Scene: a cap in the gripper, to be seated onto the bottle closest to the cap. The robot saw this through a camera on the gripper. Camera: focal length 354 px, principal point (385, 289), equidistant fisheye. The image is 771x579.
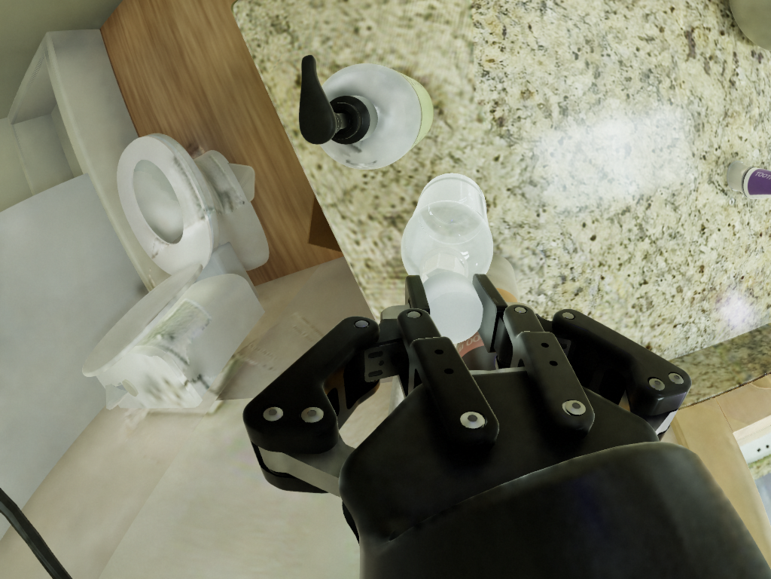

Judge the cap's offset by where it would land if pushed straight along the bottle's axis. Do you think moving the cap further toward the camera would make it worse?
Yes
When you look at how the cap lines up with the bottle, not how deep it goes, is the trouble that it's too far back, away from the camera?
No
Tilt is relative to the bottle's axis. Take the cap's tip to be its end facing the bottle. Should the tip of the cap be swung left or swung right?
It should be swung right.
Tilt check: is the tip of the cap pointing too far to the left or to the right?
left
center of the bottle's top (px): (441, 285)
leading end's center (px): (446, 298)
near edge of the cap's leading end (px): (449, 271)
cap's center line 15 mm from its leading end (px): (452, 315)
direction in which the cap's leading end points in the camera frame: [-0.03, -0.48, 0.88]
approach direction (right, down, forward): [0.21, -0.49, 0.84]
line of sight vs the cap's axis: 32°
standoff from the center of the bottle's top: 16.8 mm
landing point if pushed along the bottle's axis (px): (448, 281)
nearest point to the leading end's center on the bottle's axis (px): (439, 302)
